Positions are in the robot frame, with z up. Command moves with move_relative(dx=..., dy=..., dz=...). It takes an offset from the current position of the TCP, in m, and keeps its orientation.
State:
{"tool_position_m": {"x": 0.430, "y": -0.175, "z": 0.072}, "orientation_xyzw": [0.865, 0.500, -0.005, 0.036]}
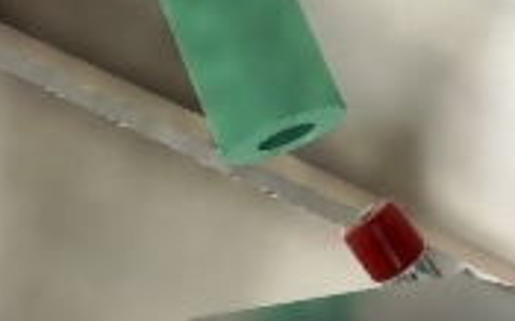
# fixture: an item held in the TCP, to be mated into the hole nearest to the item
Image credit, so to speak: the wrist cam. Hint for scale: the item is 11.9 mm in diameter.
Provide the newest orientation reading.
[0.865, 0.500, -0.005, 0.036]

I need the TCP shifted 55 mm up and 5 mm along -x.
move_relative(dx=-0.005, dy=0.000, dz=0.055)
